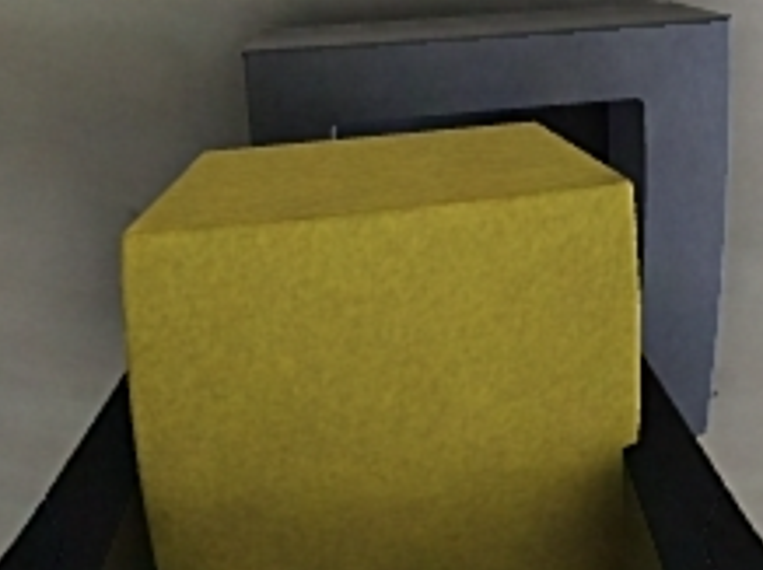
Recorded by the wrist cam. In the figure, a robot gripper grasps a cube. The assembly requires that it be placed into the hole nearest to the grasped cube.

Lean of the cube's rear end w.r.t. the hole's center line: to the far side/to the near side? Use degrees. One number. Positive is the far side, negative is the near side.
-5
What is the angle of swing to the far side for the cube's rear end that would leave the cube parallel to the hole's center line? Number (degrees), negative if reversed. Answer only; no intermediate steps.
+5
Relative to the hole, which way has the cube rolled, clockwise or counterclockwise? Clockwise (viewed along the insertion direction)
Counterclockwise
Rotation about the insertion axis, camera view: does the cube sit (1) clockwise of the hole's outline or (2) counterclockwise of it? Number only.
2
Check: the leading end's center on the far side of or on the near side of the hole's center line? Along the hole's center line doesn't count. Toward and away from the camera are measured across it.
Near side
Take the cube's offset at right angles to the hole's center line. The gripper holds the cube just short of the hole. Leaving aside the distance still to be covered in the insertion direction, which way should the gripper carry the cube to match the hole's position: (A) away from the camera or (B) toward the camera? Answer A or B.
A
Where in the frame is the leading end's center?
[381, 298]
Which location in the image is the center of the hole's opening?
[493, 261]
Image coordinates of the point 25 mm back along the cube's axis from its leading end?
[385, 351]
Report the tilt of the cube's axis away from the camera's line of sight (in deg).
19
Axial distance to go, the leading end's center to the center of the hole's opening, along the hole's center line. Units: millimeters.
23.6 mm
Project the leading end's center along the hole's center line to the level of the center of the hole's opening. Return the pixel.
[378, 252]
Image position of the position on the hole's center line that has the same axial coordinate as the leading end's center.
[512, 308]
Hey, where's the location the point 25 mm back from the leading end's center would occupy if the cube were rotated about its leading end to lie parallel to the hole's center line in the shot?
[385, 364]
